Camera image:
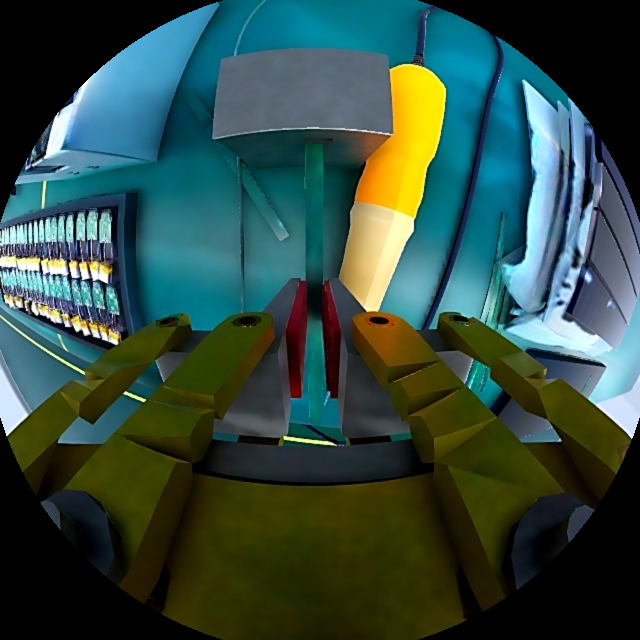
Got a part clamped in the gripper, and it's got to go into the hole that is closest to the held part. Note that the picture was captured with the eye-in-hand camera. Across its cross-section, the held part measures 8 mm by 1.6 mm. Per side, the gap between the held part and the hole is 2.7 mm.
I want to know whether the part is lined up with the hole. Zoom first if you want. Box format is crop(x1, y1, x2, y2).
crop(260, 110, 360, 210)
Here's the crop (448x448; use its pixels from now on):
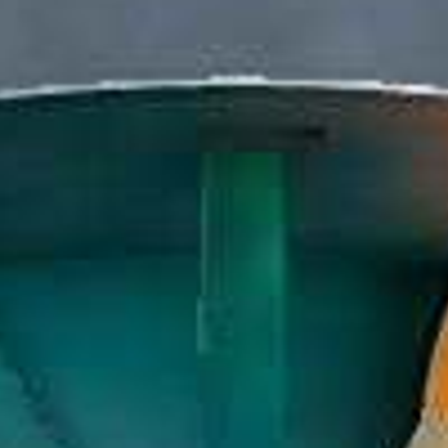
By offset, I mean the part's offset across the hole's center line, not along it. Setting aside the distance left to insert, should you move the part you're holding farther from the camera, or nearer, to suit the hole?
Nearer
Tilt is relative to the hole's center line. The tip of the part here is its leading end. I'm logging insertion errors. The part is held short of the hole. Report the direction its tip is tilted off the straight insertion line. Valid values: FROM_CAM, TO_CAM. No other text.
FROM_CAM
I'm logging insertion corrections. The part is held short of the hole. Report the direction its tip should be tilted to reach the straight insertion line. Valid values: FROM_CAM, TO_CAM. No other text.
TO_CAM
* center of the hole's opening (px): (261, 136)
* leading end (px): (242, 152)
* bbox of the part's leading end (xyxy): [201, 149, 282, 155]
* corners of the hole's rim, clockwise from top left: (190, 126), (332, 127), (327, 148), (193, 147)
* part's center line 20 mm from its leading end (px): (242, 329)
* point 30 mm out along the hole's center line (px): (259, 419)
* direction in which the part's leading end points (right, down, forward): [0.00, -0.93, -0.36]
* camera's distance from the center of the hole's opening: 11.1 cm
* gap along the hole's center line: 1 mm
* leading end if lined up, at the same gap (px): (261, 141)
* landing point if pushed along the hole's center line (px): (242, 147)
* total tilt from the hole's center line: 5 deg
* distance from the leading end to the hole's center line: 4 mm
